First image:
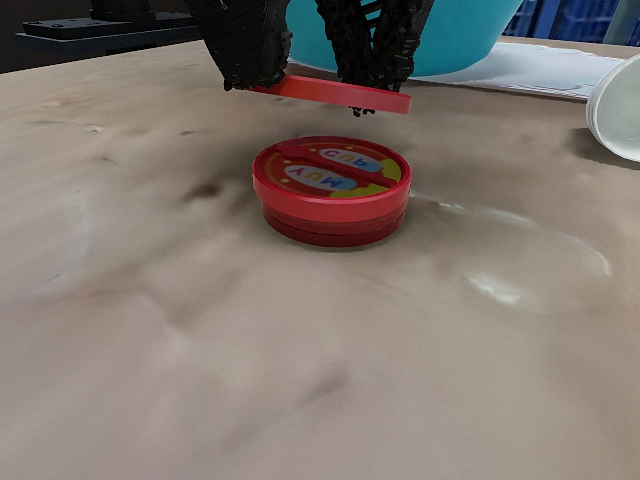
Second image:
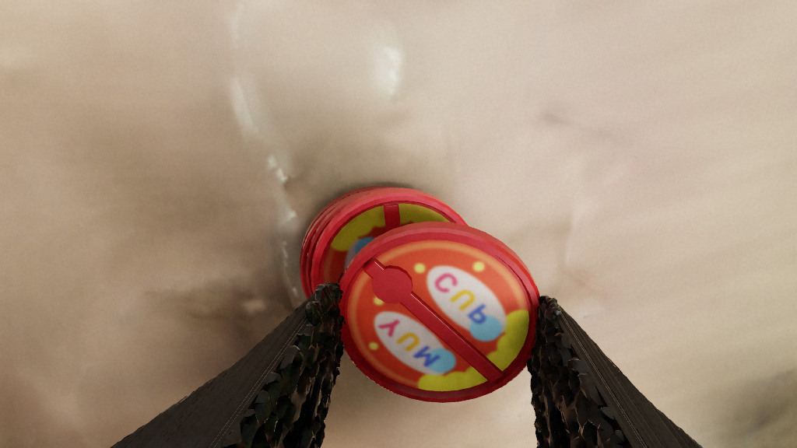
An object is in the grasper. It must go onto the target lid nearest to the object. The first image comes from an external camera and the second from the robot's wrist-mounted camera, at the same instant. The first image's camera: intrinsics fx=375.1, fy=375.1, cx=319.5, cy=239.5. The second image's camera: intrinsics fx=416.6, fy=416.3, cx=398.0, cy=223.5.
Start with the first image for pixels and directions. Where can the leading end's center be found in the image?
(317, 99)

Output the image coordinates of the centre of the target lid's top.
(332, 162)

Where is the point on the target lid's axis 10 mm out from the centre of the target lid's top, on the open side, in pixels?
(333, 131)

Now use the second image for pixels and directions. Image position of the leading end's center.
(436, 314)

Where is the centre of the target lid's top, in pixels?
(398, 276)

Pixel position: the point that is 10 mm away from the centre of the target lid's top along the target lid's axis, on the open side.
(404, 293)

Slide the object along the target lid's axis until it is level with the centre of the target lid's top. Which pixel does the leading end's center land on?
(420, 278)

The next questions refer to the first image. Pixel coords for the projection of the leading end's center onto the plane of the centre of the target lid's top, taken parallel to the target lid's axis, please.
(316, 167)

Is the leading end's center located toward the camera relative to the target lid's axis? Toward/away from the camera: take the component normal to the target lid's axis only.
yes

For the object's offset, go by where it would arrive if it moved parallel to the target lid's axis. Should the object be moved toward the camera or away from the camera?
away from the camera

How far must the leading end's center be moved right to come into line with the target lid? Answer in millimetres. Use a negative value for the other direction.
4.9

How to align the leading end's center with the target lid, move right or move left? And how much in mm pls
right, 4.9 mm

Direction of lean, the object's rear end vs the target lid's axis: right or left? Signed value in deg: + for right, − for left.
6

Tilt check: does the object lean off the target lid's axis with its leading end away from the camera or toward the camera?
toward

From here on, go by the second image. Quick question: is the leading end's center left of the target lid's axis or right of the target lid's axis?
right

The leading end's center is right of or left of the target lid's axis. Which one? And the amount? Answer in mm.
right, 5.7 mm
